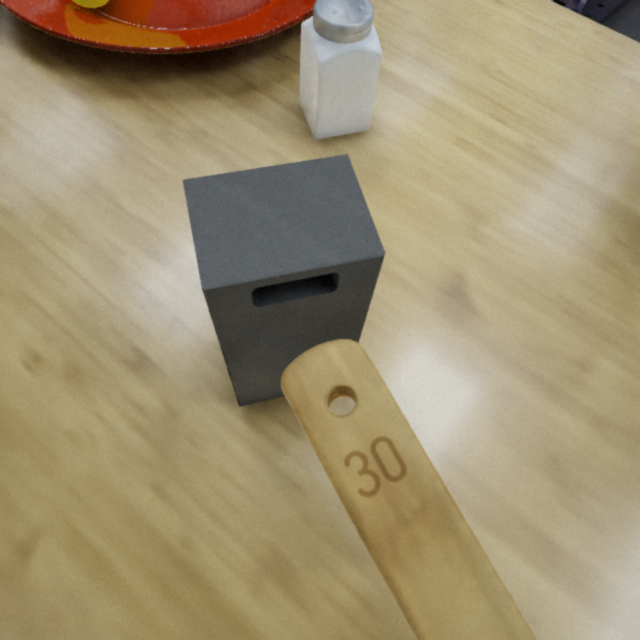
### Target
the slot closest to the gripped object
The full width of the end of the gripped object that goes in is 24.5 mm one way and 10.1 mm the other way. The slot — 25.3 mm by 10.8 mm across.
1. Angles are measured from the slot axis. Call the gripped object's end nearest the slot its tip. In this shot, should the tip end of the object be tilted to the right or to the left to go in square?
It should be tilted to the right.

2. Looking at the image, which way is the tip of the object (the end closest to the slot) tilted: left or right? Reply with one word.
left

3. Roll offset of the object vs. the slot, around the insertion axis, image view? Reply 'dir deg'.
ccw 8

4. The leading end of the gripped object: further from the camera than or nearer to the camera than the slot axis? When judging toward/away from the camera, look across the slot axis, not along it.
further

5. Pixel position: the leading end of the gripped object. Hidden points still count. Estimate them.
(312, 352)

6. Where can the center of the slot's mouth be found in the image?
(296, 290)

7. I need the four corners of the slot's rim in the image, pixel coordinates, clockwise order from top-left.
(250, 288), (340, 271), (336, 291), (253, 307)

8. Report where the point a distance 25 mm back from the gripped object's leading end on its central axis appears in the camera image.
(356, 431)

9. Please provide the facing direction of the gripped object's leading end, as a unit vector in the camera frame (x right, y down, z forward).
[-0.46, -0.79, 0.40]

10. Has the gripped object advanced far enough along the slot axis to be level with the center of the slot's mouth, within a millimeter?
no

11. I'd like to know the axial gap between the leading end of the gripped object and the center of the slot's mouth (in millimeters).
18.0 mm

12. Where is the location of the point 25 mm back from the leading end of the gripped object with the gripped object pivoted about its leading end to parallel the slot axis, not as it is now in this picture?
(336, 439)

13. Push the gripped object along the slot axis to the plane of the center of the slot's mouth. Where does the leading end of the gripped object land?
(297, 296)
